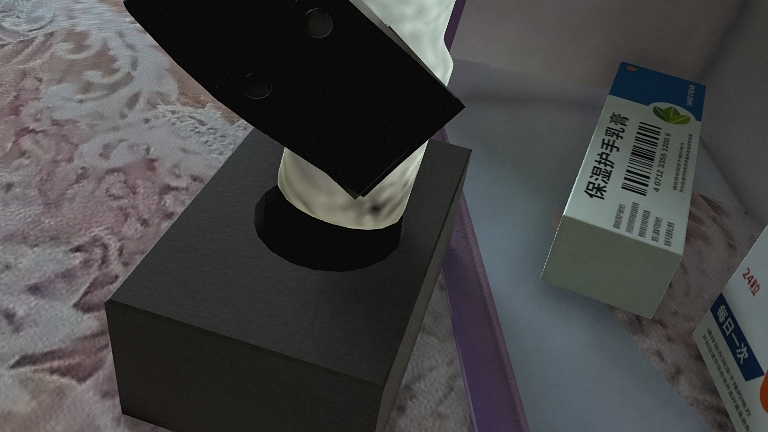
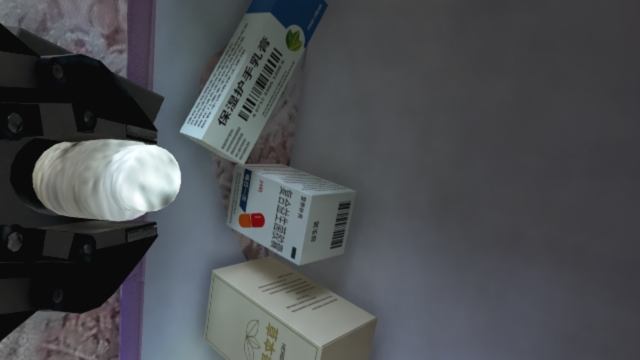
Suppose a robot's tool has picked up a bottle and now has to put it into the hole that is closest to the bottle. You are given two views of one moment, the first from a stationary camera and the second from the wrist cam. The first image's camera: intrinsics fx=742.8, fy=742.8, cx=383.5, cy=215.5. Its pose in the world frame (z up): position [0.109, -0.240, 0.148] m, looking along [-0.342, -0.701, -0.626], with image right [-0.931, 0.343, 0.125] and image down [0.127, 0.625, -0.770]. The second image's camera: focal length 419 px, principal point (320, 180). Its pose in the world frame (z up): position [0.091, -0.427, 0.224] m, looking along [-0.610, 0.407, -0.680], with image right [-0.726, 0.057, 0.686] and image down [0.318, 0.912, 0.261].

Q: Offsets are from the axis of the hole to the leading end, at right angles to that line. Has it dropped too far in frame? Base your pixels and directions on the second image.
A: Yes
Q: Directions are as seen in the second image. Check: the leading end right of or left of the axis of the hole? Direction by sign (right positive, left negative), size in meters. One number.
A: +0.0014
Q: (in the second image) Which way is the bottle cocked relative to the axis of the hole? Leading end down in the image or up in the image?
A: down
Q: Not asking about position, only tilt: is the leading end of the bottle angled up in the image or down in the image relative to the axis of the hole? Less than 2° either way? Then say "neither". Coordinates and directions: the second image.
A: down
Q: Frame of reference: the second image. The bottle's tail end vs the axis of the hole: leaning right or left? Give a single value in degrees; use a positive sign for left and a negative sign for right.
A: -14
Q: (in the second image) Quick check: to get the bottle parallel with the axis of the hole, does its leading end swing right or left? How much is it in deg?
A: right, 14°
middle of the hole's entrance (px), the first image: (329, 219)
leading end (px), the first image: (338, 202)
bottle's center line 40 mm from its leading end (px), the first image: (389, 33)
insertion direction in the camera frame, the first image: [-0.12, 0.77, 0.63]
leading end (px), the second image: (71, 178)
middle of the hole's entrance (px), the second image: (63, 174)
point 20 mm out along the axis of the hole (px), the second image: (78, 187)
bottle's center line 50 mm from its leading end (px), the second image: (145, 178)
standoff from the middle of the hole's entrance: 0.0055 m
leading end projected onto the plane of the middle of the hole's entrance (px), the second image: (68, 175)
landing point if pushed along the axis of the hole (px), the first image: (336, 221)
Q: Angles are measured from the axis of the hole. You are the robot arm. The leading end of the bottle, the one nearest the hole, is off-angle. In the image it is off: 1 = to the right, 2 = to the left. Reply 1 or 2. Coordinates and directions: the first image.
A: 2
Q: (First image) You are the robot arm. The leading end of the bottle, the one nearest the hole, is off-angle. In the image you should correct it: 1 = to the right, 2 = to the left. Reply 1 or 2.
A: 1
